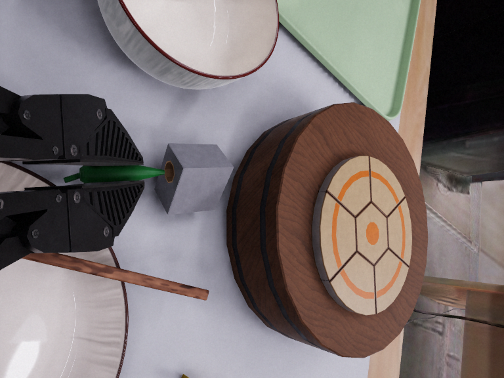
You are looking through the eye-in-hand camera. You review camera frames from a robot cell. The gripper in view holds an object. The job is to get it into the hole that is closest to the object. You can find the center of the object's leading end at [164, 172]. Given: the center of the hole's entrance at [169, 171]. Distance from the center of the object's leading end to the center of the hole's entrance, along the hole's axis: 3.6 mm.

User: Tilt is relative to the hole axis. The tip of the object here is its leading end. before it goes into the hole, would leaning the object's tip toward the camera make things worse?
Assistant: yes

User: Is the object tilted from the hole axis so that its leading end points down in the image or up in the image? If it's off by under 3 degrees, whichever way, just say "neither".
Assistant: neither

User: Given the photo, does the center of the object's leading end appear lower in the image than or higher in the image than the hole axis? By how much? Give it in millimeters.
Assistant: 0.0 mm
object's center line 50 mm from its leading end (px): [76, 174]
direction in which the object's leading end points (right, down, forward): [0.86, -0.06, 0.51]
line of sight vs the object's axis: 73 degrees
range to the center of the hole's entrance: 22.9 cm
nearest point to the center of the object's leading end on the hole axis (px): [163, 172]
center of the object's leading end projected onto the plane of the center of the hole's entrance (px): [169, 171]
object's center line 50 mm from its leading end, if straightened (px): [77, 174]
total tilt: 8 degrees
